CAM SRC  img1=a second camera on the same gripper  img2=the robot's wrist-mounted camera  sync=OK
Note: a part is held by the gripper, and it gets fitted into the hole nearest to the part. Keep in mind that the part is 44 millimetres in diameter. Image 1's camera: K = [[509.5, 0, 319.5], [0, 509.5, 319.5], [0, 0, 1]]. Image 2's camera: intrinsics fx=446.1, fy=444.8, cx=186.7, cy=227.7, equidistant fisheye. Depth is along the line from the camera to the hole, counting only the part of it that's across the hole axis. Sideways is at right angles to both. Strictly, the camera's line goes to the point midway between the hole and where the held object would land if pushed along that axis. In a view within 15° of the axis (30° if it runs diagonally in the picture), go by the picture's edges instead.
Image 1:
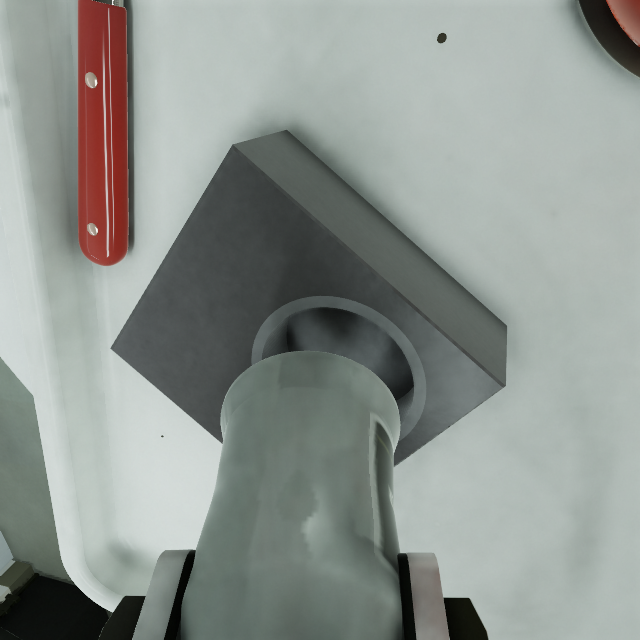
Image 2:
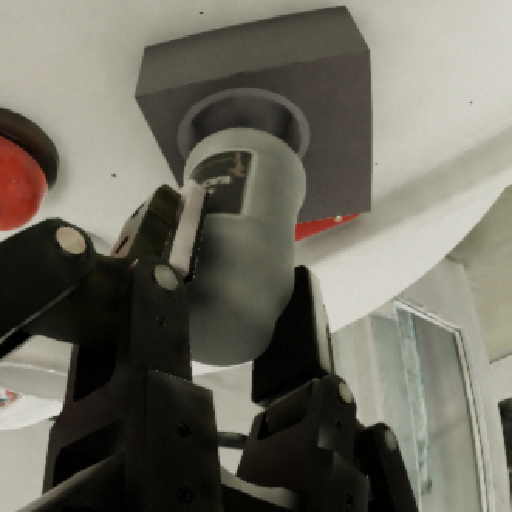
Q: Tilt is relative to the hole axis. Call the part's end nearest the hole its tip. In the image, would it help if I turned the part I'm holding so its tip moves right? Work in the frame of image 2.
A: No

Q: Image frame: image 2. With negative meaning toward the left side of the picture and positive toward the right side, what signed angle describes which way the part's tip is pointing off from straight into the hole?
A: +8°

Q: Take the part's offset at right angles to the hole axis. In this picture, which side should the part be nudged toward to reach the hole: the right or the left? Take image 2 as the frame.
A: It should be nudged toward the right.

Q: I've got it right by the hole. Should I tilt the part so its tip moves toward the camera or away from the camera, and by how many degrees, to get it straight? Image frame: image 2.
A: Tip toward the camera, 15°
